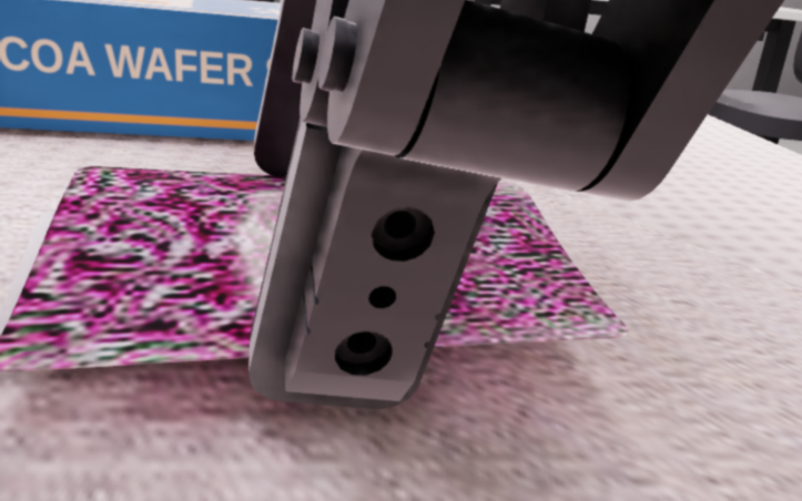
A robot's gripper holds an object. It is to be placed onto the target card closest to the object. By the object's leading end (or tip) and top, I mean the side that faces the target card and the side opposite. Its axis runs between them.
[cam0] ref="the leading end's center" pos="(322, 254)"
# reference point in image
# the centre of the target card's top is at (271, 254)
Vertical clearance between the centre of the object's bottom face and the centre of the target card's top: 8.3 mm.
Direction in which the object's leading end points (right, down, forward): [-0.11, 0.87, 0.48]
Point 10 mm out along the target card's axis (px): (272, 205)
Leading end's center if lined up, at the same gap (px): (272, 214)
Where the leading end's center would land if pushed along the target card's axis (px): (319, 297)
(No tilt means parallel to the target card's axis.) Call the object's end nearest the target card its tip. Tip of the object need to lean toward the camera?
Yes
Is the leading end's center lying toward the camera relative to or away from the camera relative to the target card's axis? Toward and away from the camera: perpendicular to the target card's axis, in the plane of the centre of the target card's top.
Toward
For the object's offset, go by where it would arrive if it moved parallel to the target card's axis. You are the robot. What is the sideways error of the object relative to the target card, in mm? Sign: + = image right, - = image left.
+9 mm
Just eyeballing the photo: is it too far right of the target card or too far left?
It's too far right.
